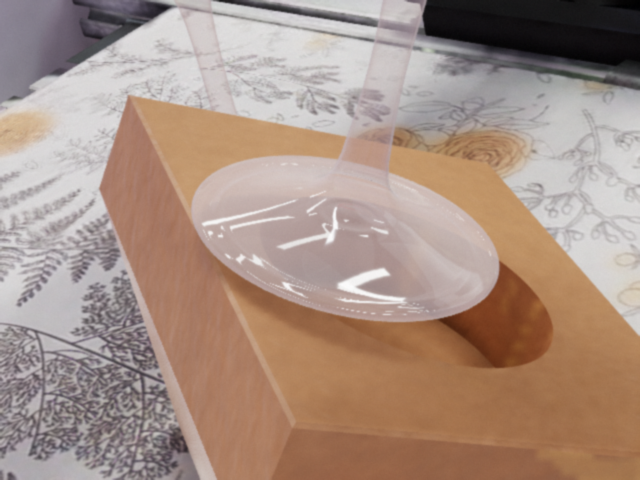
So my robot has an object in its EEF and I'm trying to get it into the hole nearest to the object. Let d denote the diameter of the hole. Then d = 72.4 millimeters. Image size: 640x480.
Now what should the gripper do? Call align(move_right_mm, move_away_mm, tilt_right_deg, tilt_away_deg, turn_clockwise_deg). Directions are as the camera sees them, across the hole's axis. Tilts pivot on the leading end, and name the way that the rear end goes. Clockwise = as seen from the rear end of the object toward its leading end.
align(16.5, 11.4, 7, 4, 0)
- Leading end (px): x=345, y=236
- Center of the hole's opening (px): x=408, y=275
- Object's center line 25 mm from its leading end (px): x=370, y=136
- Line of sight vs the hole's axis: 66 deg
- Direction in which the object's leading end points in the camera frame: [-0.21, 0.86, 0.47]
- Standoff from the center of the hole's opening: 8 mm
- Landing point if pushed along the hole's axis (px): x=333, y=267
